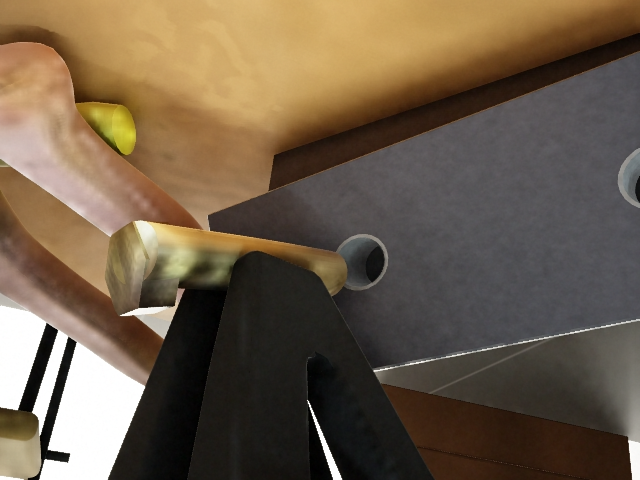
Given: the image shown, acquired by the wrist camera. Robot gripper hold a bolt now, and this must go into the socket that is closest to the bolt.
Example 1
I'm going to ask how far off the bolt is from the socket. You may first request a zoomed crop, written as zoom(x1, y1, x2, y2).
zoom(170, 120, 410, 360)
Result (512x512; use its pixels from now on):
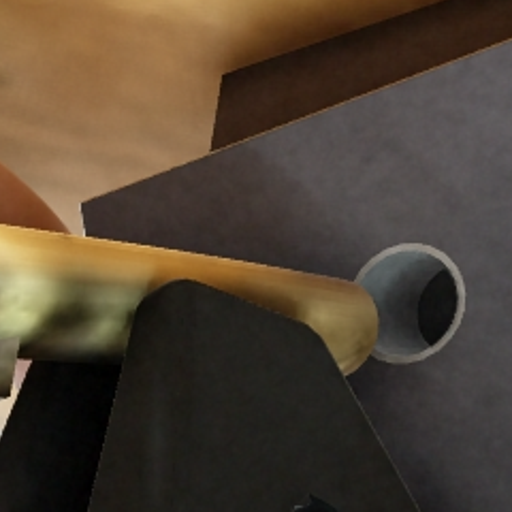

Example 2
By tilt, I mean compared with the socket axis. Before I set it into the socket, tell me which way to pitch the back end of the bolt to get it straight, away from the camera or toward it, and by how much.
Toward the camera by 4°

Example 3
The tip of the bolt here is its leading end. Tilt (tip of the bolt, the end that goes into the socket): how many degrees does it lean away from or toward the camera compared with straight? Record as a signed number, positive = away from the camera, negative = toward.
-4°

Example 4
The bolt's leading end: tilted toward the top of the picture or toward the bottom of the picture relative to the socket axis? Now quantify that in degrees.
Down, 1°

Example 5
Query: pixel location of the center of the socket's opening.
[404, 303]

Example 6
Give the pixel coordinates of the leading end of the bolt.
[341, 330]

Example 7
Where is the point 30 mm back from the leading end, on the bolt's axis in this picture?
[51, 299]

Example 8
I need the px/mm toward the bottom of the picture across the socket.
12.1

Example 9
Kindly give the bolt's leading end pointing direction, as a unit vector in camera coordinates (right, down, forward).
[0.60, 0.10, 0.79]

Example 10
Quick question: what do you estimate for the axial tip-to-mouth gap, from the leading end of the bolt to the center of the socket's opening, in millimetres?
9.2 mm

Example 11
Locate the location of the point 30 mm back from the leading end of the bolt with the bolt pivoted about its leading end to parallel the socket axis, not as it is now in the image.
[77, 312]

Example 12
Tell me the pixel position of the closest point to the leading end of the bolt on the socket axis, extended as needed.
[345, 297]
